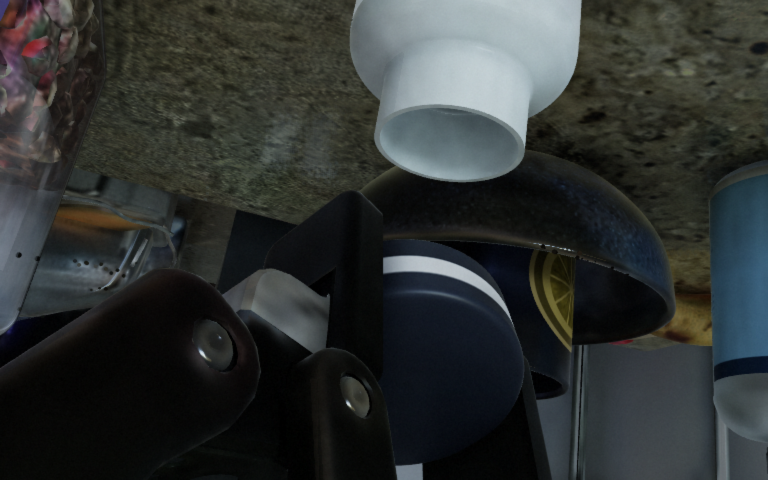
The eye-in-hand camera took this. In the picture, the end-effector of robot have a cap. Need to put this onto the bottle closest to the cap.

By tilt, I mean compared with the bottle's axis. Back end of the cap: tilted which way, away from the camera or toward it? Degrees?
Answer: Toward the camera, 37°
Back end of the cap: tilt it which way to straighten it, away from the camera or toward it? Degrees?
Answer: Away from the camera, 37°
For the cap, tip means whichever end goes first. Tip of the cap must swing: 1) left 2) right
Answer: 2
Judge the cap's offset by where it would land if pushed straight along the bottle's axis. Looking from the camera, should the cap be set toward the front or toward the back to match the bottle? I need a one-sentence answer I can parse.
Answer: It should be set toward the back.
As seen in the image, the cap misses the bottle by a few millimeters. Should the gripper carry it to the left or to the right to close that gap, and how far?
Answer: To the right, 4.7 mm
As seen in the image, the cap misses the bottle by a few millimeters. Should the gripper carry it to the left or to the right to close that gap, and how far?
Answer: To the right, 4.7 mm
